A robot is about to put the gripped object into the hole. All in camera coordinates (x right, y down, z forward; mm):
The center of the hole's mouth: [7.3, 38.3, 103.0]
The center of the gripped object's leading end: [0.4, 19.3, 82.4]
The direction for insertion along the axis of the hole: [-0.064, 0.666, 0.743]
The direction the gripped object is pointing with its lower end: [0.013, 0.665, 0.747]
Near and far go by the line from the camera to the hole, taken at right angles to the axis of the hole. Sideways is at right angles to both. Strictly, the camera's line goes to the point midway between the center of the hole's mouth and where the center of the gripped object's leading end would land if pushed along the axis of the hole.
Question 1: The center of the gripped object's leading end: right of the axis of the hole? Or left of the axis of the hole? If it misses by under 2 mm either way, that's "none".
Left
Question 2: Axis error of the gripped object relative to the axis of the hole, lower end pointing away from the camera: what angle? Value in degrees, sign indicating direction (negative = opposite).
+1
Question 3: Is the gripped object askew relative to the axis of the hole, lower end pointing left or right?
Right
